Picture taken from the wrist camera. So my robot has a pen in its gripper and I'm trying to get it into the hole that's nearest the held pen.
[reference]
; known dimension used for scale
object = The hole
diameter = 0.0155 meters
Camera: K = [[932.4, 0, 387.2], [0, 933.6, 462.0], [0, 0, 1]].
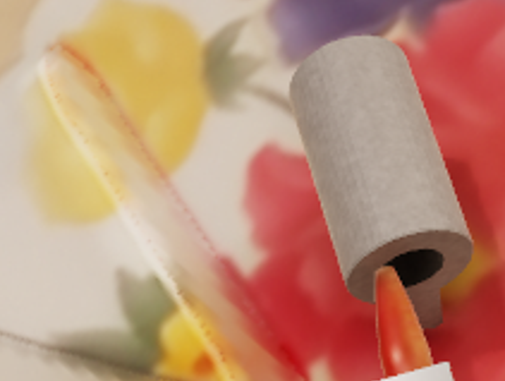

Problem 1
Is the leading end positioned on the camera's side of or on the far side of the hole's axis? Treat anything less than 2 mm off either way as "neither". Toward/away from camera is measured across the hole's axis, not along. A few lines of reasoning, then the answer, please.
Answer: Leading end at (384, 271), hole at (410, 269)
Gap along the axis ≈ 1.3 mm
Pushed straight in, it lands at (383, 266)
Its miss has a component of 11.4 px towards the camera
Scale that way ≈ 2.2 px/mm
Offset = 11.4 / 2.2 = 5.2 mm
Answer: Camera's side
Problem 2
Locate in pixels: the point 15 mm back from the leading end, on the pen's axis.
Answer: (400, 334)
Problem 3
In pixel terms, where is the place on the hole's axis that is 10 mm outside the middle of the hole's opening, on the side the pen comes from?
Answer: (423, 308)
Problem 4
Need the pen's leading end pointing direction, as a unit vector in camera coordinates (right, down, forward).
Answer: [-0.22, -0.94, 0.27]
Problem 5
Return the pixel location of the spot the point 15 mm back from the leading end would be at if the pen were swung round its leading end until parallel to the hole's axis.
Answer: (404, 331)
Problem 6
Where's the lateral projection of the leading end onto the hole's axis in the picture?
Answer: (412, 274)
